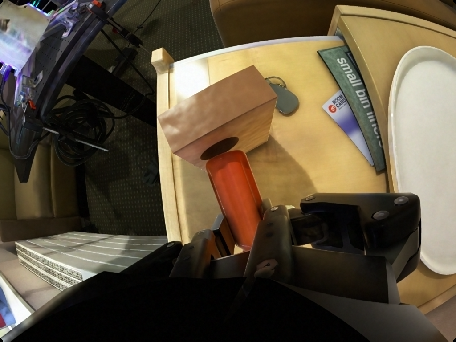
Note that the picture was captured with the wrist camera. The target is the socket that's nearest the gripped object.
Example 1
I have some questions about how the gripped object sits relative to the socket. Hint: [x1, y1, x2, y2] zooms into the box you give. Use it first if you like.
[160, 100, 320, 260]
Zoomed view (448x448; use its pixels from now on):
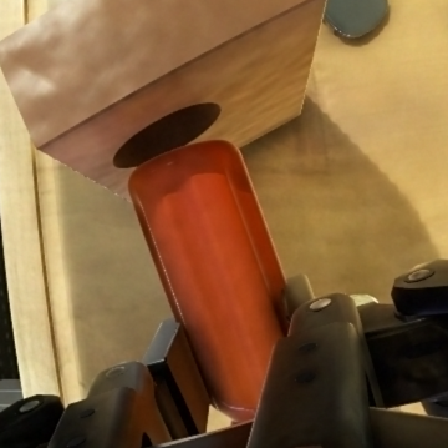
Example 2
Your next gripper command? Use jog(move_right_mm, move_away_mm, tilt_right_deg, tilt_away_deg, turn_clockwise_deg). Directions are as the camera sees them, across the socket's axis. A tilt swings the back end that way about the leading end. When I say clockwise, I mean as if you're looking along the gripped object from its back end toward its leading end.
jog(-0.1, 3.2, 9, -6, 0)
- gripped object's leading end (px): (178, 155)
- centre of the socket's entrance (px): (167, 137)
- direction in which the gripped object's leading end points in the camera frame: [-0.33, -0.94, 0.08]
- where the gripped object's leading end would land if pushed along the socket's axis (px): (166, 133)
